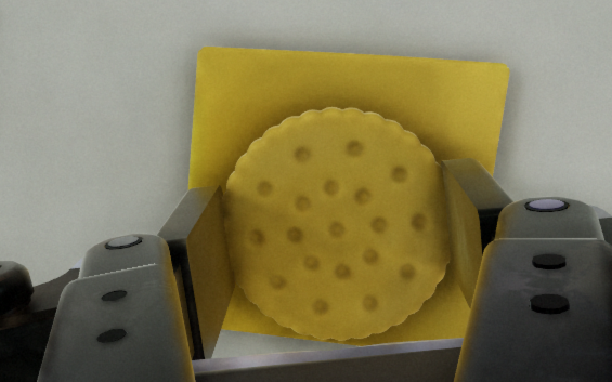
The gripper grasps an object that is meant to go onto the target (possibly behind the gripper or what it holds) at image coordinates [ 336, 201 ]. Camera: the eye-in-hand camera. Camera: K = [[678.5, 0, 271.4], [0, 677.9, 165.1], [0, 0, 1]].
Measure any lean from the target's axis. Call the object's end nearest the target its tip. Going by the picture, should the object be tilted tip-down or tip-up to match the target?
tip-down

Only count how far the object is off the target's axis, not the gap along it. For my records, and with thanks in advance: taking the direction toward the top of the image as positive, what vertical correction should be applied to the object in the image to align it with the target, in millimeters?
+3.0 mm

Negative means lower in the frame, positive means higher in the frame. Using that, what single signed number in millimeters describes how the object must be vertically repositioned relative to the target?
+3.0 mm

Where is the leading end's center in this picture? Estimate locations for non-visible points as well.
(336,223)

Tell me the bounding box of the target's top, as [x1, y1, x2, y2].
[177, 37, 512, 360]

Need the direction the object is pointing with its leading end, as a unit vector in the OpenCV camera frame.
[0.08, -0.21, 0.97]

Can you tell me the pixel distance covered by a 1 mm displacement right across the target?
4.7

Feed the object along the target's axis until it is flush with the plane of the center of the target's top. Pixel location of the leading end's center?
(336,215)
